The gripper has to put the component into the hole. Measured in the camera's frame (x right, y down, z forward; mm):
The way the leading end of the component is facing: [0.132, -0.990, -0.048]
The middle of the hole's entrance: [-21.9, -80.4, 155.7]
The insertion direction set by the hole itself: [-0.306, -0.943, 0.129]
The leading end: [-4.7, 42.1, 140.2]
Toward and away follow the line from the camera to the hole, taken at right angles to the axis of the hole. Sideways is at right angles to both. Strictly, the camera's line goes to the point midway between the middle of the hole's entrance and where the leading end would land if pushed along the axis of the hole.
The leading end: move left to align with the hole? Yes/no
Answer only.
No

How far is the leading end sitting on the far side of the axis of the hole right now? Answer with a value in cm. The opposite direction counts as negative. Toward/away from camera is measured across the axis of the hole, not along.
0.1

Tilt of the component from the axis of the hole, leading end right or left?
Right

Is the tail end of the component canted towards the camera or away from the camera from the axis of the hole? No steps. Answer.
Away
